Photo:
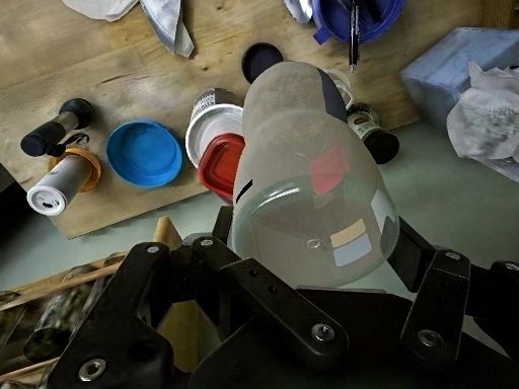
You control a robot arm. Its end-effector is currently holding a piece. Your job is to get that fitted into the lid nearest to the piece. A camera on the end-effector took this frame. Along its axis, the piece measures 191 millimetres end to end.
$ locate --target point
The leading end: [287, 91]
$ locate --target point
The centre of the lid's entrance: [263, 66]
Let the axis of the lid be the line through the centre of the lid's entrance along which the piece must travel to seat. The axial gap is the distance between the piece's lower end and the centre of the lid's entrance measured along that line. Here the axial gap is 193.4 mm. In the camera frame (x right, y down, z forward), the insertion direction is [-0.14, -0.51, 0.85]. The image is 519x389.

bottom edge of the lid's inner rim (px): [263, 86]

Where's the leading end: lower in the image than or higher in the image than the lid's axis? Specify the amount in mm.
3.6 mm higher
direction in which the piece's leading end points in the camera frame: [0.01, -0.67, 0.74]
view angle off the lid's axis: 11 degrees
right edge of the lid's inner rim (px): [282, 65]
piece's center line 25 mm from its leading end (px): [289, 102]

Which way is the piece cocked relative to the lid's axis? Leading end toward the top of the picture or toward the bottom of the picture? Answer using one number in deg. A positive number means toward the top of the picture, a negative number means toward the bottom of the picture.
11

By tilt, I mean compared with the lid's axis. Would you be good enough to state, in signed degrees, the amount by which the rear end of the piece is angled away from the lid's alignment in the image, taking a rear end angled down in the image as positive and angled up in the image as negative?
+11°

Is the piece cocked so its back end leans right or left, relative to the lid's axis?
left

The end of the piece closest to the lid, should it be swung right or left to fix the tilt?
It should be swung left.
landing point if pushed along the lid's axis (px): [259, 63]
